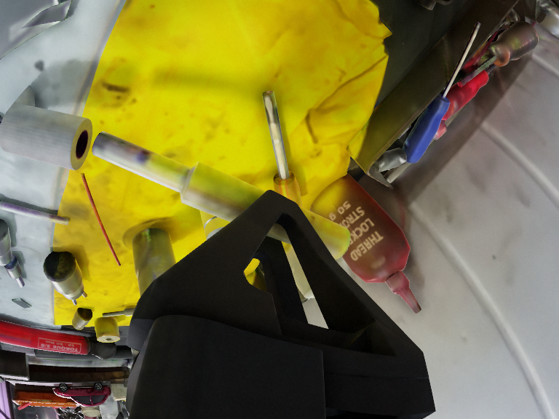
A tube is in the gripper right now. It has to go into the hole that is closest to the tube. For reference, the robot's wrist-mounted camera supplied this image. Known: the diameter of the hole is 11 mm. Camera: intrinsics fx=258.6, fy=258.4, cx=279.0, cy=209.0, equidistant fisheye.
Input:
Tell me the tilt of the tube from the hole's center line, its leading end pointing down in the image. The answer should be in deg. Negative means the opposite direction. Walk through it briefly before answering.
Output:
Leading end at (97, 142)
50 mm back along its center line: (210, 190)
If it were straight, that would be at (216, 173)
The difference has a component of 18.3 px down in the image
At about 2.53 px/mm, that's 18.3 / 2.53 = 7.2 mm
Its rear end leans asin(7.2 / 50) = 8° that way, so its leading end points up in the image
Answer: -8
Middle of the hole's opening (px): (82, 144)
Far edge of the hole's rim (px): (86, 145)
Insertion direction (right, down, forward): [-0.89, -0.22, -0.40]
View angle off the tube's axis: 71°
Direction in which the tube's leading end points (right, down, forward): [-0.84, -0.36, -0.40]
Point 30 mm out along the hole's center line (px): (148, 161)
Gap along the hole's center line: 7.4 mm
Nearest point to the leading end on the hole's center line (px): (97, 148)
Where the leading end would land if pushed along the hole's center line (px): (81, 138)
